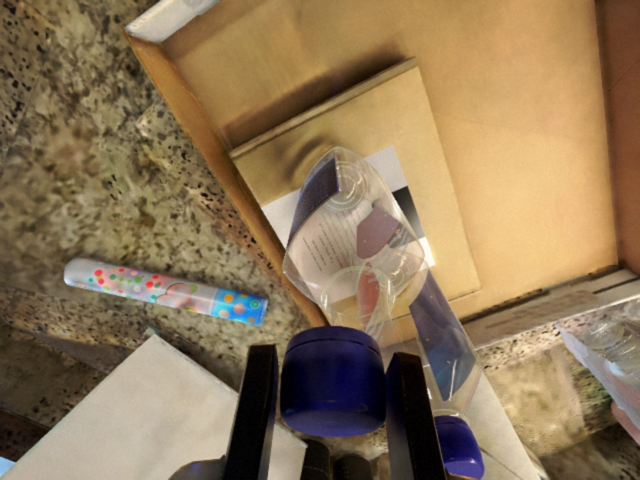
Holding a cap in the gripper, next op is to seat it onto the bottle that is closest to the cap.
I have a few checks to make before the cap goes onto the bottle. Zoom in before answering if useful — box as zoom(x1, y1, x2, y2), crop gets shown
zoom(190, 220, 450, 480)
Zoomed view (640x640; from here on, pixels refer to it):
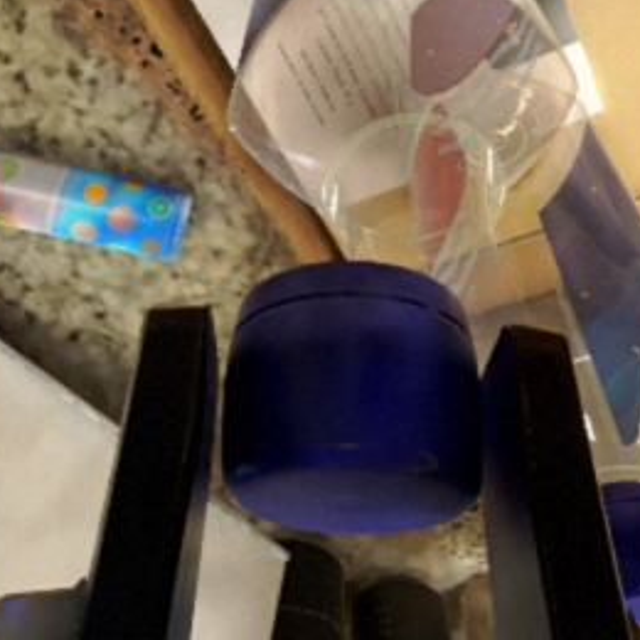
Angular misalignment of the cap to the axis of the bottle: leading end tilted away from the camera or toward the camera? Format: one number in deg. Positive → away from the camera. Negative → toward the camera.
-17.3
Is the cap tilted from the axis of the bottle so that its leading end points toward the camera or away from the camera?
Toward
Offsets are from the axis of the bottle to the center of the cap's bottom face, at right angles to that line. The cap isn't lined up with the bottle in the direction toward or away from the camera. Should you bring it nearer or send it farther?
Farther
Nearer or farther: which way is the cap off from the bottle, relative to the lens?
Nearer
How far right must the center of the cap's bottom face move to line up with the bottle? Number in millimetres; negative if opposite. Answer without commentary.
10.7
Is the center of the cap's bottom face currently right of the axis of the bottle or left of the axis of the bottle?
Left
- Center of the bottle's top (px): (424, 269)
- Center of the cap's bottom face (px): (351, 316)
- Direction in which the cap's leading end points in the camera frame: [0.03, -0.70, 0.71]
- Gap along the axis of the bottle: 15.7 mm
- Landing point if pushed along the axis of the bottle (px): (349, 235)
